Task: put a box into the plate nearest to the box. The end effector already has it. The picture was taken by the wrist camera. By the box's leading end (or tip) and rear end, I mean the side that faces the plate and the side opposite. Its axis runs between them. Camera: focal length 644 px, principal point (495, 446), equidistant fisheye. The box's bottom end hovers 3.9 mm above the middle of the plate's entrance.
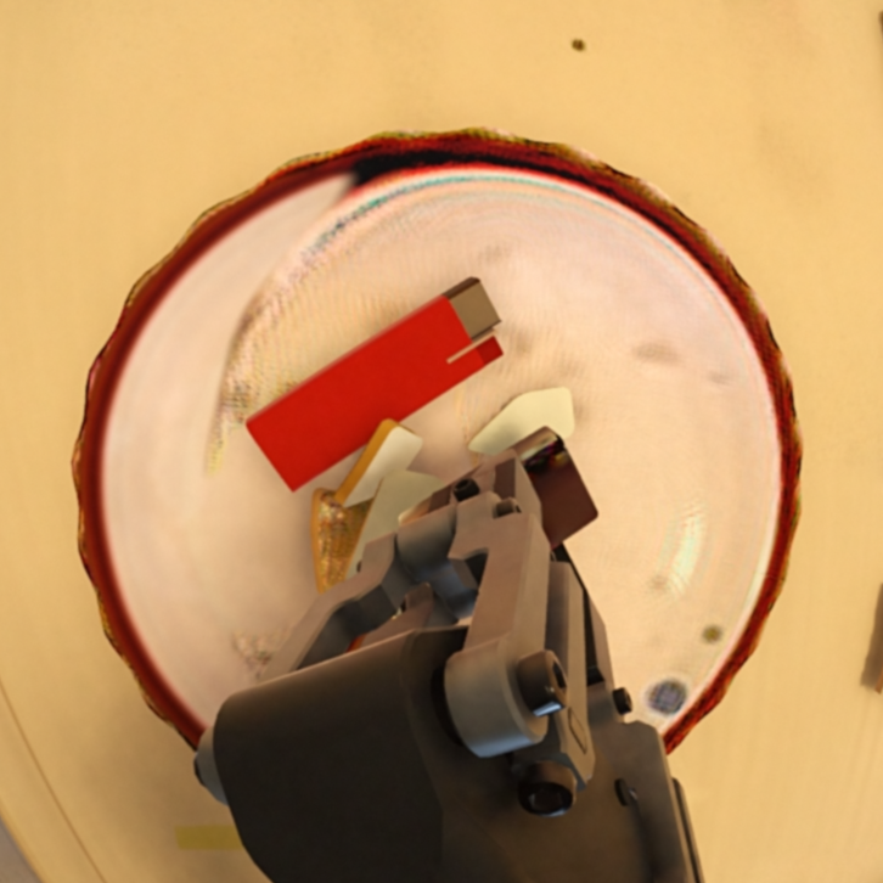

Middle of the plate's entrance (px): (487, 538)
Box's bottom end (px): (498, 510)
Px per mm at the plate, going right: 3.4
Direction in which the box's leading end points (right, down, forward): [-0.16, -0.23, 0.96]
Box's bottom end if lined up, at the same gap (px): (491, 543)
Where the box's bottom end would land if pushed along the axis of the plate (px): (494, 507)

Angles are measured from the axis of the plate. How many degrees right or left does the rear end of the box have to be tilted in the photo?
6° right.

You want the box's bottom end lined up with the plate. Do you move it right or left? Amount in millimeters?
2 mm left

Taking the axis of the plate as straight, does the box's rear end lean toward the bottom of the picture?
Yes

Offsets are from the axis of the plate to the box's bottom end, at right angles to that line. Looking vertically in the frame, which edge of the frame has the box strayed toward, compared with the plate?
The top edge

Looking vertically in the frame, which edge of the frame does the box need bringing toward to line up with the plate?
The bottom edge
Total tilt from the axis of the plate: 7 degrees
